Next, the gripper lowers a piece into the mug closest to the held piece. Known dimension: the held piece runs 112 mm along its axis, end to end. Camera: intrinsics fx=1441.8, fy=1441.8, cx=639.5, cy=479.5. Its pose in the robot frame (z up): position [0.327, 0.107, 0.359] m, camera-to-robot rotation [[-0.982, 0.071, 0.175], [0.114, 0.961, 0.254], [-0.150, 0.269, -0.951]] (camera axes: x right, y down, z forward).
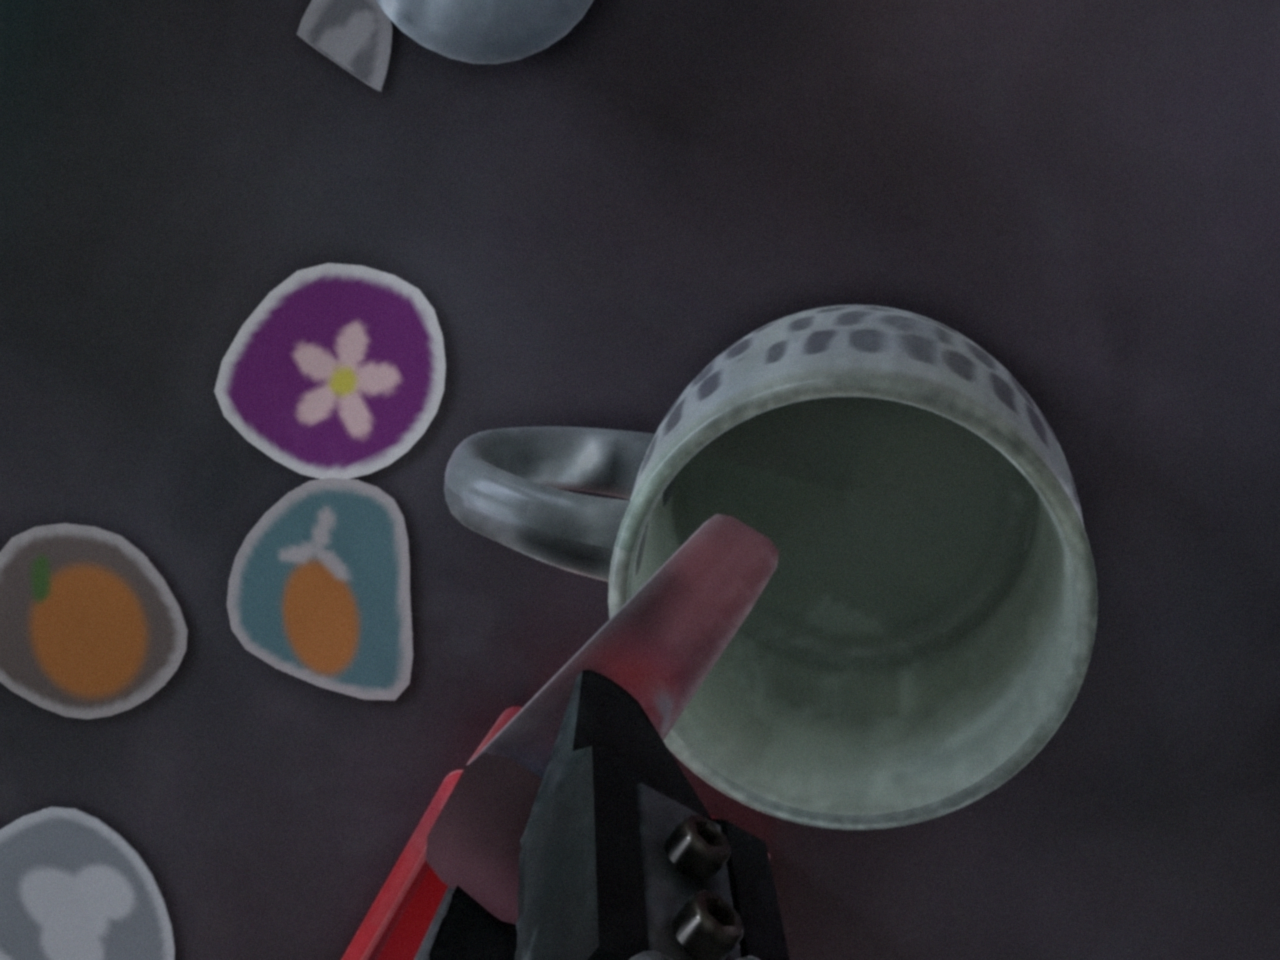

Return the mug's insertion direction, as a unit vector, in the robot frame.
[0.00, 0.00, -1.00]

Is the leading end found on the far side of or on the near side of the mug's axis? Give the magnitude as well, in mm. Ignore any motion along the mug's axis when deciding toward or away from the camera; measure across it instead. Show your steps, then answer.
Leading end at (727, 566), mug at (846, 613)
Gap along the axis ≈ 28.5 mm
Pushed straight in, it lands at (741, 518)
Its miss has a component of 78.2 px to the near side
Scale that way ≈ 4.83 px/mm
Offset = 78.2 / 4.83 = 16.2 mm
So: 16.2 mm to the near side

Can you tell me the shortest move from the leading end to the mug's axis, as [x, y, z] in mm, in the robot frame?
[-18.8, 20.9, 0.0]

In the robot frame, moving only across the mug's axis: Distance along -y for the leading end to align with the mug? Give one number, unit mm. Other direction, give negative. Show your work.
Move right ≈ 23.0 mm, along [-0.97, 0.22, 0.00]
Move to the far side ≈ 16.2 mm, along [0.22, 0.97, 0.00]
y: 23.0 × 0.22 + 16.2 × 0.97 = 20.8 mm
So: -20.8

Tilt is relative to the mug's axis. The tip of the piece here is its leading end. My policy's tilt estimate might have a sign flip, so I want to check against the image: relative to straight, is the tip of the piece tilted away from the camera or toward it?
The tip is tilted away from the camera.

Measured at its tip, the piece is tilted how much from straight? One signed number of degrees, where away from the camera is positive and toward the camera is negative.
+3°

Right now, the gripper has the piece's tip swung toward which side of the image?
Right

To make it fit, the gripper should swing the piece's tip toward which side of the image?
Left

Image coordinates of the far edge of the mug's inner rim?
(814, 812)

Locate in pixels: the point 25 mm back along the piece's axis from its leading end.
(696, 605)

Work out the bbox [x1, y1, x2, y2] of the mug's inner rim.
[625, 396, 1077, 812]

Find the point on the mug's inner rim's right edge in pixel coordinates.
(1074, 649)

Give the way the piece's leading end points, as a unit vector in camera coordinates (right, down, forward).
[0.26, -0.19, 0.95]

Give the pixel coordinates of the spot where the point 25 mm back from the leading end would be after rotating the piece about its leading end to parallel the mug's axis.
(713, 617)
